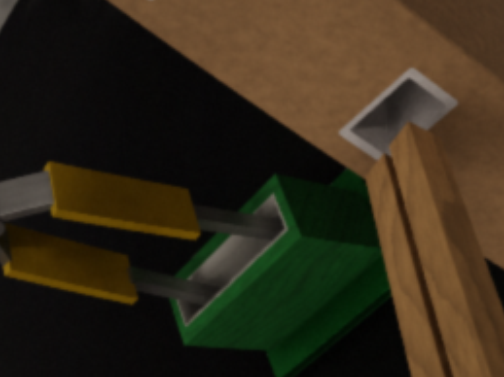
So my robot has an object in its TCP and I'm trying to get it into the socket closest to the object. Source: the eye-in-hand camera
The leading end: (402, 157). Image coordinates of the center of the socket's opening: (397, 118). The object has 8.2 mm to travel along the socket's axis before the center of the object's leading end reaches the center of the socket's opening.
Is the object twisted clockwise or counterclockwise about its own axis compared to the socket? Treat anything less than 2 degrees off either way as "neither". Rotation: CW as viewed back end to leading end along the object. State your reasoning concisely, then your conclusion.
Across its leading end, its midline runs from (380, 185) to (425, 128)
Matched to the socket, that would run from (377, 183) to (428, 131)
So it's rolled about 7° counterclockwise
So: Counterclockwise
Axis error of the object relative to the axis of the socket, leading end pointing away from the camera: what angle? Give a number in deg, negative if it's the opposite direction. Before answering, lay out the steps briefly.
If it were straight, the object would be seen about 40° from end-on
It's seen about 34° from end-on
Its back end leans 40 - 34 = 6° towards the camera, so its leading end points away from the camera
So: +6
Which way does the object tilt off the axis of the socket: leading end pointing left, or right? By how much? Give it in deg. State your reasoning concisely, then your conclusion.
Leading end at (402, 157)
30 mm back along its center line: (435, 268)
If it were straight, that would be at (410, 288)
The difference has a component of 25.4 px right
At about 6.89 px/mm, that's 25.4 / 6.89 = 3.7 mm
Its back end leans asin(3.7 / 30) = 7° that way, so its leading end points left
So: 7 degrees left
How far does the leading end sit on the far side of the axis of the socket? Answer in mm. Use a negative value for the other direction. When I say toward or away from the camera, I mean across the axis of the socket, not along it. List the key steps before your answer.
Leading end at (402, 157), socket at (397, 118)
Gap along the axis ≈ 8.2 mm
Pushed straight in, it lands at (400, 127)
Its miss has a component of 9.8 px away from the camera
Scale that way ≈ 4.47 px/mm
Offset = 9.8 / 4.47 = 2.2 mm
So: +2.2
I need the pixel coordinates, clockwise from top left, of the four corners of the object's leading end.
(408, 119), (441, 137), (397, 193), (364, 177)
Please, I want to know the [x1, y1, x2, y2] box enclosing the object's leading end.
[364, 119, 441, 193]
